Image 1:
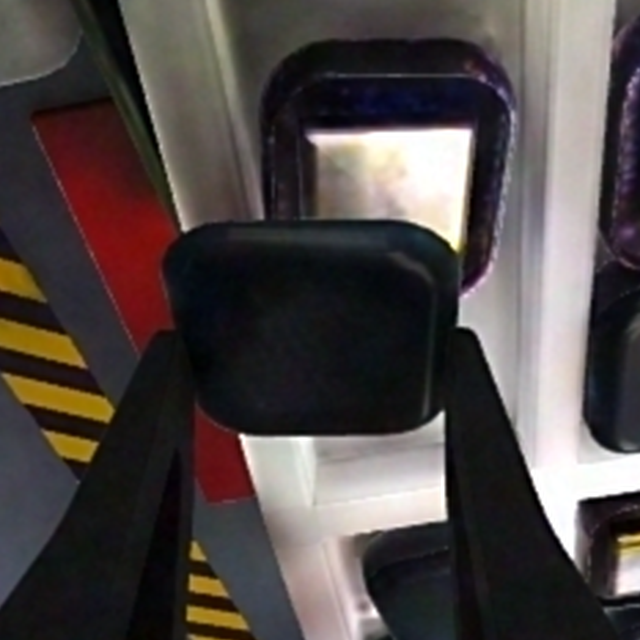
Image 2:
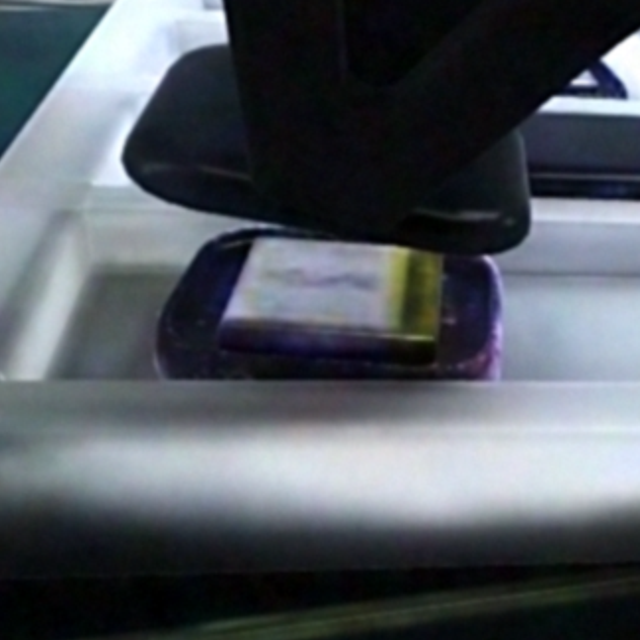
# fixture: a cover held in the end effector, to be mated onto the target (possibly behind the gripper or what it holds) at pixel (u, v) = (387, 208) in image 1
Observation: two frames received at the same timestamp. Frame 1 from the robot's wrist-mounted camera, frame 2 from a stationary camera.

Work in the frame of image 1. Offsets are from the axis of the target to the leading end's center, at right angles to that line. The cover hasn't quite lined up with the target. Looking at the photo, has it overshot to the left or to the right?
It has overshot to the left.

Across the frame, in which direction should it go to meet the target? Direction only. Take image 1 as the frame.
right

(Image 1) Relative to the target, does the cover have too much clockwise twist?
No.

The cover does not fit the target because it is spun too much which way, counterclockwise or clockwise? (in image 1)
counterclockwise

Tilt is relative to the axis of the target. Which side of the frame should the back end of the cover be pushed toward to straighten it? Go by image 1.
Right

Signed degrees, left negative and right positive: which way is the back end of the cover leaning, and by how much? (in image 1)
-7°

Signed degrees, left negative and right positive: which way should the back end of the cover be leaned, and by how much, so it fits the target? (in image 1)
+7°

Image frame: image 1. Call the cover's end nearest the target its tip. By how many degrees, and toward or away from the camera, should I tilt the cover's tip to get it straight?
7 degrees, away from the camera.
